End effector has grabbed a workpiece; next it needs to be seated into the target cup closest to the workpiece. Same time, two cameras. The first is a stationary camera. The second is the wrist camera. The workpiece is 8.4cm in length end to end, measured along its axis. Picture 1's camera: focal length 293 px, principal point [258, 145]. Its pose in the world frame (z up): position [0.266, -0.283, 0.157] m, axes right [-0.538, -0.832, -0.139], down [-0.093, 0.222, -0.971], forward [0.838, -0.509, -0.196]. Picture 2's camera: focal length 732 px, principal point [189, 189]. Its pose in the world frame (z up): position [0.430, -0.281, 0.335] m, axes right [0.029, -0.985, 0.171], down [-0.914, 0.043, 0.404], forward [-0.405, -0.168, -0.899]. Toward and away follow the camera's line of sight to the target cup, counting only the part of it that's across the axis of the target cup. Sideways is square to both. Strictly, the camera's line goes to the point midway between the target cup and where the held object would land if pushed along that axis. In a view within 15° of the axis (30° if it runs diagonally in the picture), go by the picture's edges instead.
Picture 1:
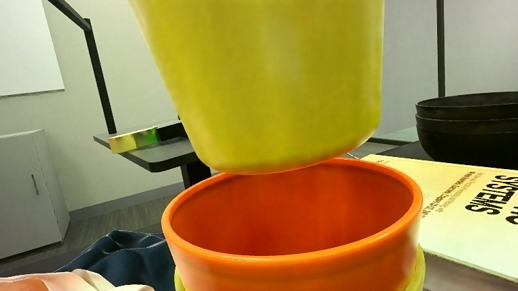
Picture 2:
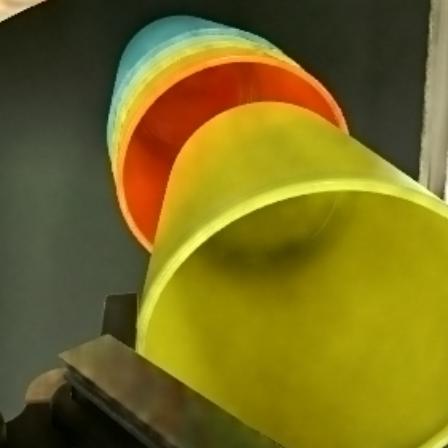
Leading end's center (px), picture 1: [287, 145]
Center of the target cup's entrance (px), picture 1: [285, 189]
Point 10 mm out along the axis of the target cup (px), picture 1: [281, 159]
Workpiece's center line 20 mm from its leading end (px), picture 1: [275, 84]
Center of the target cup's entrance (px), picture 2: [236, 173]
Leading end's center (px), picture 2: [260, 186]
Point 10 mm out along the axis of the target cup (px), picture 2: [243, 186]
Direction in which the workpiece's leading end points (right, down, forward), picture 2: [-0.07, -0.41, 0.91]
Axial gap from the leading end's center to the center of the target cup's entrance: 13 mm
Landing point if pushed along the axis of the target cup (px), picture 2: [249, 169]
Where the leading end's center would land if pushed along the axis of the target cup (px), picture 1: [292, 184]

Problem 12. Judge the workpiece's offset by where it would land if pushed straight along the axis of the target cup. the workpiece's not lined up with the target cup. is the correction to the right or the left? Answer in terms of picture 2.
to the left

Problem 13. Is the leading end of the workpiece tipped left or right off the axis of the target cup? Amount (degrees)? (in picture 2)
5° right

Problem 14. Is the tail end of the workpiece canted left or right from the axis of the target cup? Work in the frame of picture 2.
Left

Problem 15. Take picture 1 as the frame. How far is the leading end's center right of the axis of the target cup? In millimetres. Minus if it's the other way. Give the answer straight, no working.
3
